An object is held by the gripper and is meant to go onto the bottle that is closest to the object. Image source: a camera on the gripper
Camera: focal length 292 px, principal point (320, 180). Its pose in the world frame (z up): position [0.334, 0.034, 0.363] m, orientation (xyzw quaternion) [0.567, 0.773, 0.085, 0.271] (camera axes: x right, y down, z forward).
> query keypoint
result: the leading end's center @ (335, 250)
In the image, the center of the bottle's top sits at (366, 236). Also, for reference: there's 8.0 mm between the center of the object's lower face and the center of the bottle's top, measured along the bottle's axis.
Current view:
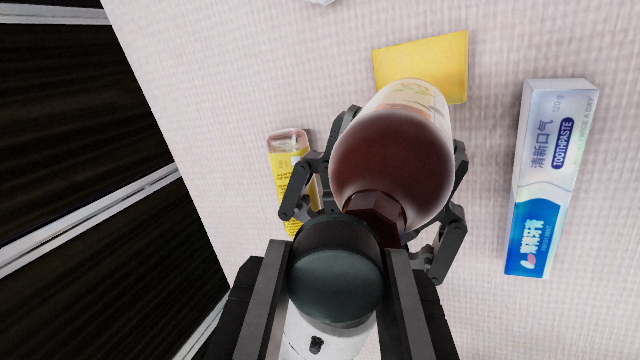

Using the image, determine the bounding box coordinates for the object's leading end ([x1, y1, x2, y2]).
[292, 212, 380, 284]
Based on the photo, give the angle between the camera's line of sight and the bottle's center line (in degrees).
39 degrees
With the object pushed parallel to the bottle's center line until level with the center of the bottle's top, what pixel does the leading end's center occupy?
(341, 236)
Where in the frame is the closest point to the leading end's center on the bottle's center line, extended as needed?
(362, 251)
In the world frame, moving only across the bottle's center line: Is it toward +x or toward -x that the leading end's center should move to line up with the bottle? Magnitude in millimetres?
-x, 4.1 mm
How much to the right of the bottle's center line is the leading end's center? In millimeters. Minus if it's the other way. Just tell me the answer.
-8.2
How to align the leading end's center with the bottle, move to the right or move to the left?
Right
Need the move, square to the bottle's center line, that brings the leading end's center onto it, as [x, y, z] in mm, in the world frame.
[-4.1, 8.2, 0.0]
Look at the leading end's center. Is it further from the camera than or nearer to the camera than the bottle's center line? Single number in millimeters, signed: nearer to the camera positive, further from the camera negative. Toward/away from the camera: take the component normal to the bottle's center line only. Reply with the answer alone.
-4.1
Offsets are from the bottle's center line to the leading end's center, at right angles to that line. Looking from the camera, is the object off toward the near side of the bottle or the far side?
Far side
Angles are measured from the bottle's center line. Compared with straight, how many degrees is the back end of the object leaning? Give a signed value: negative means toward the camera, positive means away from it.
-7°
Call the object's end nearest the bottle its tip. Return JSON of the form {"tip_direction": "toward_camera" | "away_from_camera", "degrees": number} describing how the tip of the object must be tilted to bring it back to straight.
{"tip_direction": "toward_camera", "degrees": 7}
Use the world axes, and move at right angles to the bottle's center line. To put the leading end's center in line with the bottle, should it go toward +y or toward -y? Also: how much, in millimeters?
+y, 8.2 mm
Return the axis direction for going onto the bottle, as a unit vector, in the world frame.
[0.00, 0.00, -1.00]
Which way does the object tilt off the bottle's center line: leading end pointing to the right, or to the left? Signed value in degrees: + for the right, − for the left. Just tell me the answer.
-14
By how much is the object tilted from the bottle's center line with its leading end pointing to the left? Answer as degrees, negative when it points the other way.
14
